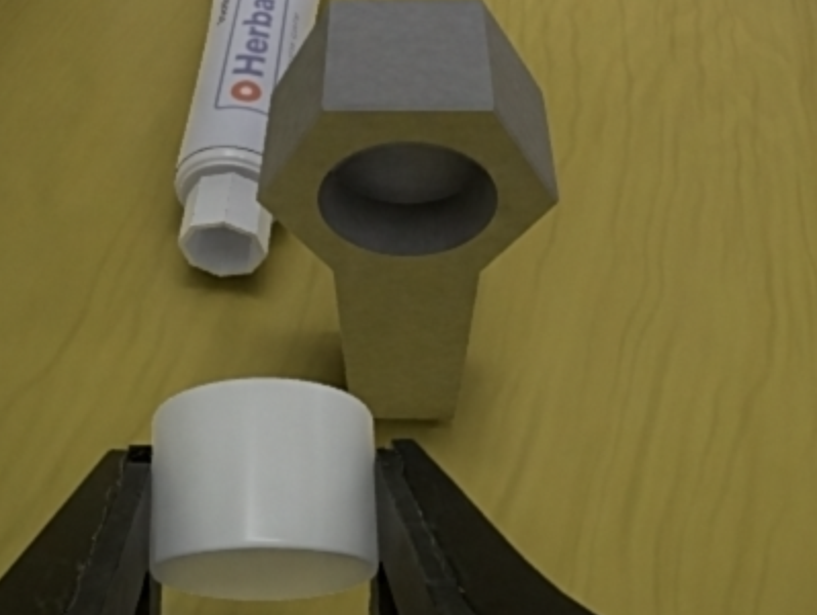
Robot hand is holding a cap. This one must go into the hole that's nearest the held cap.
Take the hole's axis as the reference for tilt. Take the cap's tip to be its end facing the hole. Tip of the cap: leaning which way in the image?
Left

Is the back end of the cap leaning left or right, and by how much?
Right, 6°

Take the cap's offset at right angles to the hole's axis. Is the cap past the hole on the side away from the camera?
No

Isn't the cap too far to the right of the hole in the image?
No
